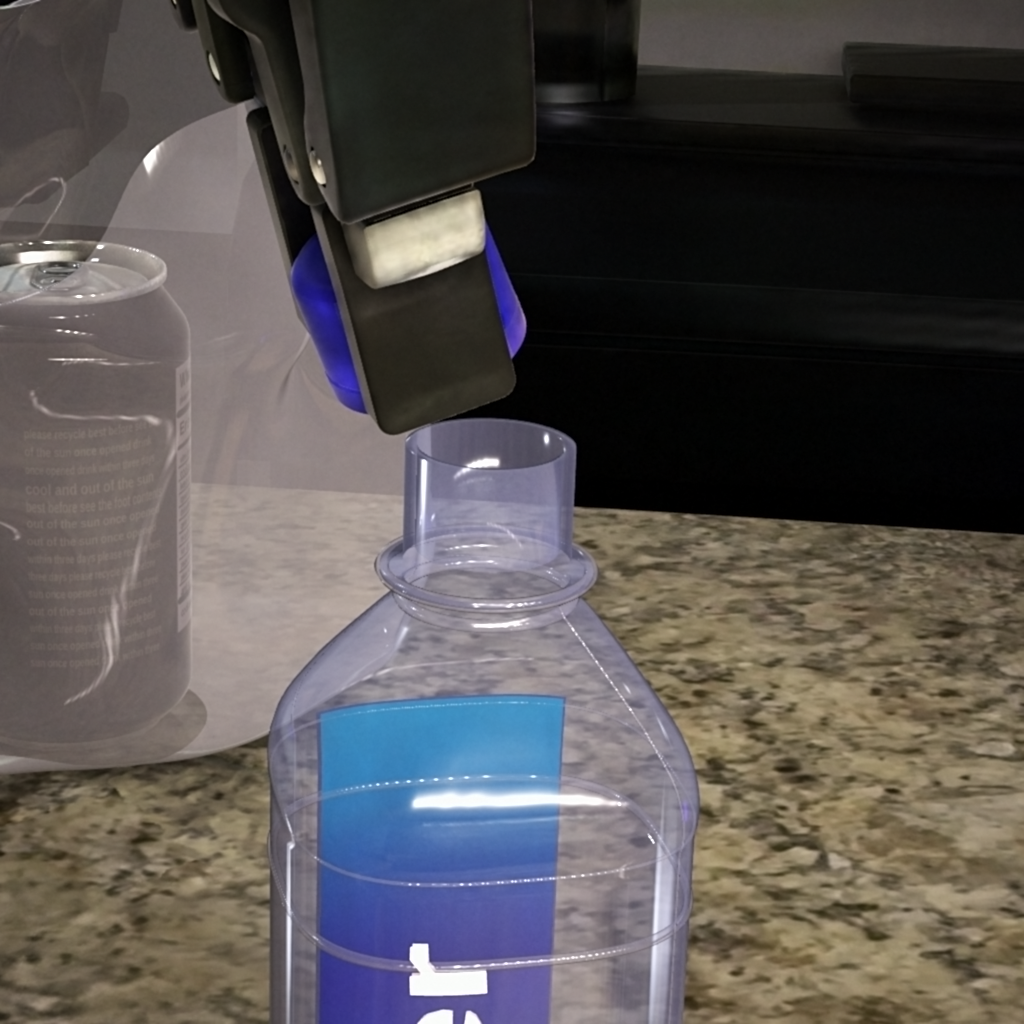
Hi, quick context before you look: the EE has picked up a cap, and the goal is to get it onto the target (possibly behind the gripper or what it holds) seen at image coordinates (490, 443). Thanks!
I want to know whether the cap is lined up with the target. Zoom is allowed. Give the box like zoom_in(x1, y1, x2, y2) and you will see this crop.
zoom_in(270, 150, 770, 650)
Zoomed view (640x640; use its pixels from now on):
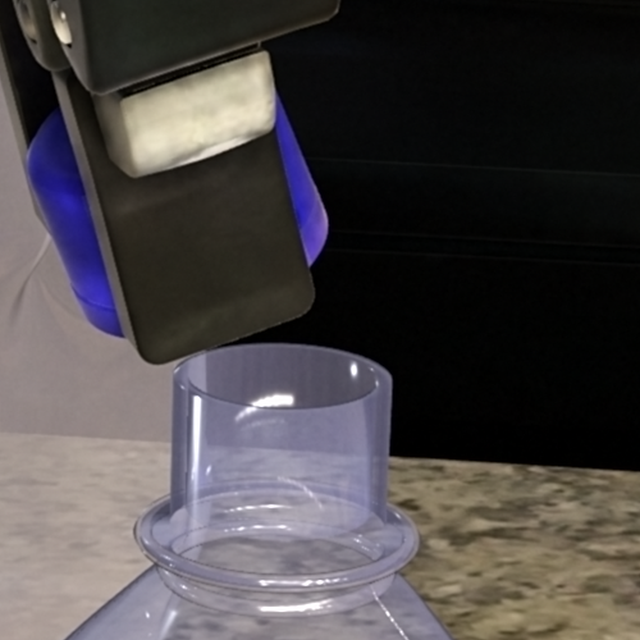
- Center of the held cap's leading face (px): (204, 263)
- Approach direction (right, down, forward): [-0.04, 0.94, 0.35]
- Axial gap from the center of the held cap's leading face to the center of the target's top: 9.1 mm
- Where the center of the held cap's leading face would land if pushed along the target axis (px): (202, 336)
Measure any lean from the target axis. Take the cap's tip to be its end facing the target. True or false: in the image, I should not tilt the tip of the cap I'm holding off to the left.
False
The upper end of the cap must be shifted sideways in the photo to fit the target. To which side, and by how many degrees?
Right, 21°
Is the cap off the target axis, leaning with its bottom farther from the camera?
Yes
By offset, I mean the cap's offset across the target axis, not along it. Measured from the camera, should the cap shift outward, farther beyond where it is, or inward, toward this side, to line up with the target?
Inward
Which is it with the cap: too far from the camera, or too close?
Too far from the camera, 13.6 mm.
